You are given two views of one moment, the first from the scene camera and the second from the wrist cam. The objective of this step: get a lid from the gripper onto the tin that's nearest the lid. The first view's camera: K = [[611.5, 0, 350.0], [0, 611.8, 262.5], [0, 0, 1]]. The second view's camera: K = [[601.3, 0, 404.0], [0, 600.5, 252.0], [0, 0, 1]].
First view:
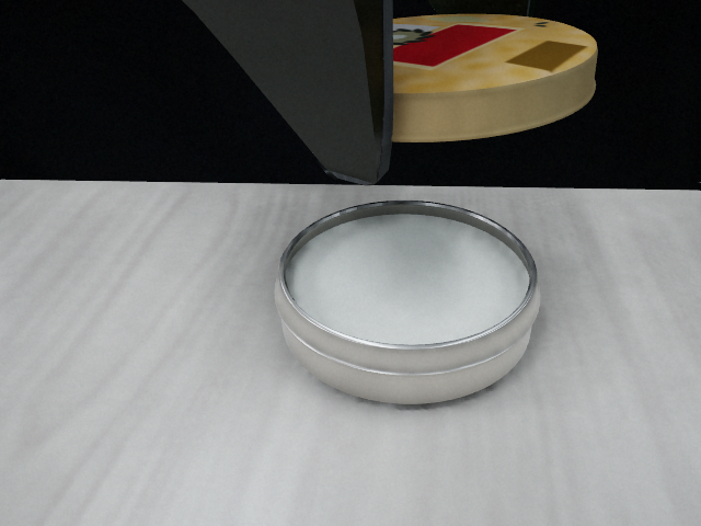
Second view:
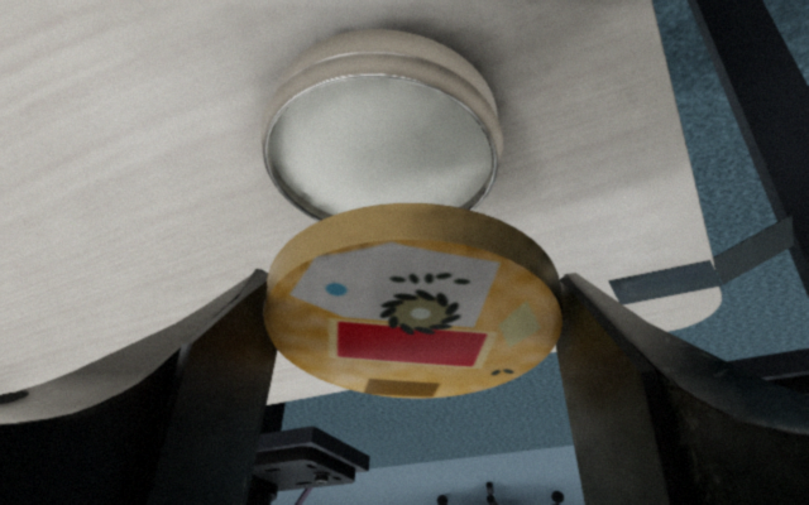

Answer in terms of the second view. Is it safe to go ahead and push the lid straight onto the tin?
No. Swing the lid's back end 4 deg farther from the camera, pivoting on its leading end. Shift the lid 11 mm left. Then guide it straight on.
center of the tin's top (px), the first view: (405, 261)
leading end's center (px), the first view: (433, 87)
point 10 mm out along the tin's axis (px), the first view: (406, 228)
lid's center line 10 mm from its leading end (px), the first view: (433, 42)
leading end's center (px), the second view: (412, 301)
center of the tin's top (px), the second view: (380, 169)
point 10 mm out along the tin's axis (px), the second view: (378, 195)
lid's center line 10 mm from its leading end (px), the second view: (412, 337)
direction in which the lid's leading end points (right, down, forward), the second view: [0.03, -0.78, 0.63]
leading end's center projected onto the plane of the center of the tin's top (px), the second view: (417, 171)
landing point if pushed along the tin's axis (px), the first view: (426, 242)
